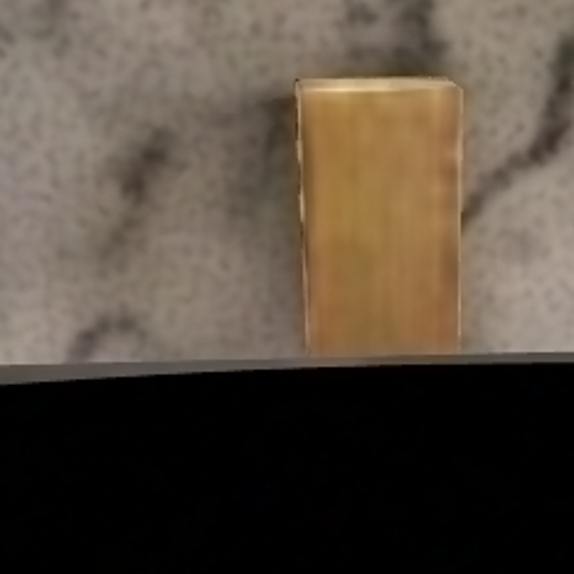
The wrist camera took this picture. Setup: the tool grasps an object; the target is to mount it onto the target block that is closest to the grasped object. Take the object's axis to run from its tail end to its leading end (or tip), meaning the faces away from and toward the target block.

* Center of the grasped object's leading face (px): [375, 299]
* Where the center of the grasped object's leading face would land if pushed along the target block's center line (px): [374, 295]

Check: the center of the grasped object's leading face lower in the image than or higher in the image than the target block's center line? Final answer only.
Lower
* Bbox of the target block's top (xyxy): [291, 73, 445, 487]

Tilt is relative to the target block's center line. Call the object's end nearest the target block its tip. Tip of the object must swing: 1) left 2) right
2

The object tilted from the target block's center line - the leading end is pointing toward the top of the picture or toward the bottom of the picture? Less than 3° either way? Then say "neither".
Up
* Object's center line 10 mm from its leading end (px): [382, 316]

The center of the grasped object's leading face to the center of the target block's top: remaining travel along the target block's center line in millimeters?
Hard to tell when looking along the axis: about 3 to 26 mm. A side view would settle it.
